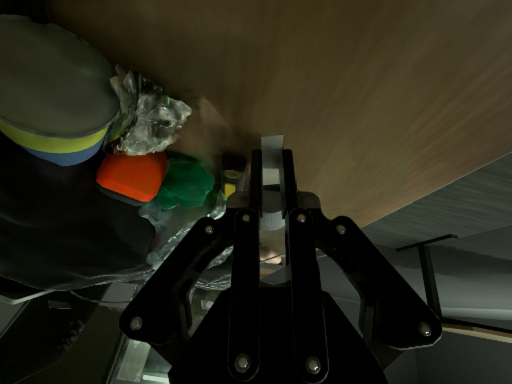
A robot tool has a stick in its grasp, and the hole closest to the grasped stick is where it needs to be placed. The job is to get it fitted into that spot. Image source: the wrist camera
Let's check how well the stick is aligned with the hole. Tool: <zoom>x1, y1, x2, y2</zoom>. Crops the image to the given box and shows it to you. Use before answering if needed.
<zoom>240, 120, 340, 220</zoom>
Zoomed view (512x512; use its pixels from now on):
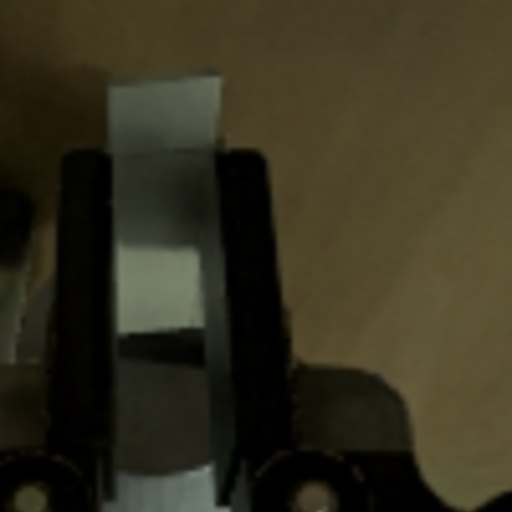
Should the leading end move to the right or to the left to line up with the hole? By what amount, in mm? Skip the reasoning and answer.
0 mm
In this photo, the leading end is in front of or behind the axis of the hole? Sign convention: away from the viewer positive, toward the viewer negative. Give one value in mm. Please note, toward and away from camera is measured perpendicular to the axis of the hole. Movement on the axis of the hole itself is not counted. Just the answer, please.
2
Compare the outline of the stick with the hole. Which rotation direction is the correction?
Clockwise
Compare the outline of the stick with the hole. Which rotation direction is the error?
Counterclockwise
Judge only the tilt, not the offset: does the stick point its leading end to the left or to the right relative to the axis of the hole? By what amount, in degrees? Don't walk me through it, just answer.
Left, 1 deg
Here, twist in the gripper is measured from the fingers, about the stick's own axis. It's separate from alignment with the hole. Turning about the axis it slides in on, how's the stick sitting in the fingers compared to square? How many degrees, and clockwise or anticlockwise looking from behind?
6 degrees anticlockwise
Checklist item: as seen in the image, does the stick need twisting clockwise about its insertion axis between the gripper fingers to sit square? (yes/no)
Yes
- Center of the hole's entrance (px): [153, 349]
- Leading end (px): [152, 326]
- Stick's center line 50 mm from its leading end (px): [163, 111]
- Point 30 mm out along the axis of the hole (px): [155, 237]
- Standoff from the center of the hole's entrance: 4 mm
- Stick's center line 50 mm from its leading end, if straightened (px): [157, 101]
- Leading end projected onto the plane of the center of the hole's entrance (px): [151, 338]
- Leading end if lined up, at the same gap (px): [153, 337]
